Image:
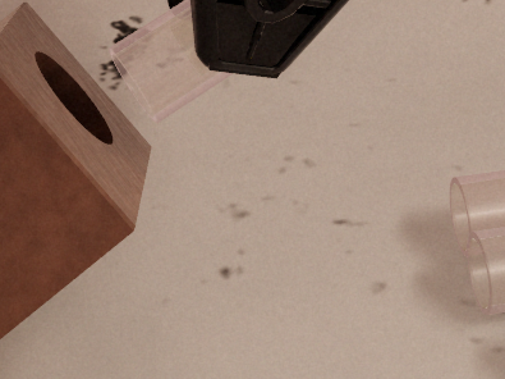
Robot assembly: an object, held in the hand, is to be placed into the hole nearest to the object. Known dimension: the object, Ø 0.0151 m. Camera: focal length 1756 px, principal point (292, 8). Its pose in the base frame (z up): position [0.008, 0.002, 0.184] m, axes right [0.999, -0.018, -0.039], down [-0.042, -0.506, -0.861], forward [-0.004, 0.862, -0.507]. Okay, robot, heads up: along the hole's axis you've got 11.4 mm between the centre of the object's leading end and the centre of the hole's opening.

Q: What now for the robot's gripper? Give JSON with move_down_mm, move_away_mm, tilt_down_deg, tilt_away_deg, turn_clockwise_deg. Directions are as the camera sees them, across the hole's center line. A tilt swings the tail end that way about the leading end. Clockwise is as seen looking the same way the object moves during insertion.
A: {"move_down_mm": -4.8, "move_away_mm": 11.4, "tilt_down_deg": -6, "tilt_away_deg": -5, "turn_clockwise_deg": 0}

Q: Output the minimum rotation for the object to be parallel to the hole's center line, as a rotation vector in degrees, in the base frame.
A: [3, -8, 0]

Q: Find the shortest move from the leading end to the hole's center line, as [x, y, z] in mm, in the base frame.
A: [-2.4, 12.0, -1.7]

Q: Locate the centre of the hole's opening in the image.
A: (74, 97)

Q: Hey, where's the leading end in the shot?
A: (132, 86)

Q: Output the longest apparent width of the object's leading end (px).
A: 90 px

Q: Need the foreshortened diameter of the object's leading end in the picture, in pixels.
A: 9 px

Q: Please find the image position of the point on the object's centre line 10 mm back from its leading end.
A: (182, 53)

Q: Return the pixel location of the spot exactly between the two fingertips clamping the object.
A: (225, 38)

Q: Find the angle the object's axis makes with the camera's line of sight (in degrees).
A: 84.6°

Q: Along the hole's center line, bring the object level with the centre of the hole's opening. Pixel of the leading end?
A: (81, 128)

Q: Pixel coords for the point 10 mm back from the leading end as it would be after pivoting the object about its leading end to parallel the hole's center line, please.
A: (178, 48)

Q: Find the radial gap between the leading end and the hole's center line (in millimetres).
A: 12 mm
